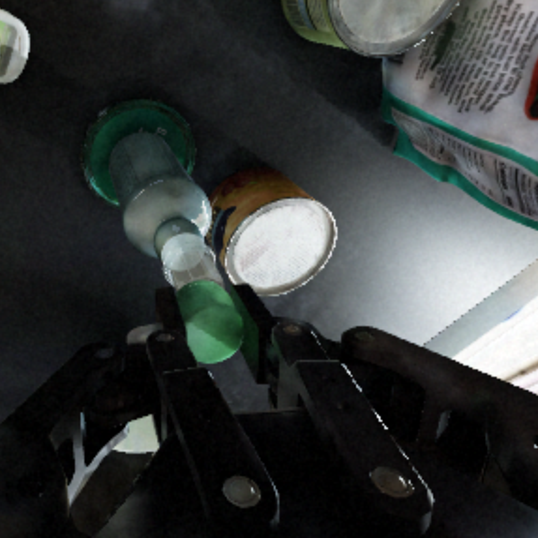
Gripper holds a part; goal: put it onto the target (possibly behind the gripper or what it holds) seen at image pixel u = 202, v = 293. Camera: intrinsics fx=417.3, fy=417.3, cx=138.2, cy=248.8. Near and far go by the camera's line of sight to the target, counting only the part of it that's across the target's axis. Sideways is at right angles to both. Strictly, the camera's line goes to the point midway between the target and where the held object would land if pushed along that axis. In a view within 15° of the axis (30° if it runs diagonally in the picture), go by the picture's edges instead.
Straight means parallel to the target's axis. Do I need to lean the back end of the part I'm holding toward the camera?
No.
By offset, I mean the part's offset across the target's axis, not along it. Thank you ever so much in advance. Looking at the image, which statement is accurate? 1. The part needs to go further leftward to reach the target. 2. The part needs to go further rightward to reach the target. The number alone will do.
2
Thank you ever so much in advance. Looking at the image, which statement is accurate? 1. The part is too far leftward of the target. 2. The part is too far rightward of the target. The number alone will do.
1
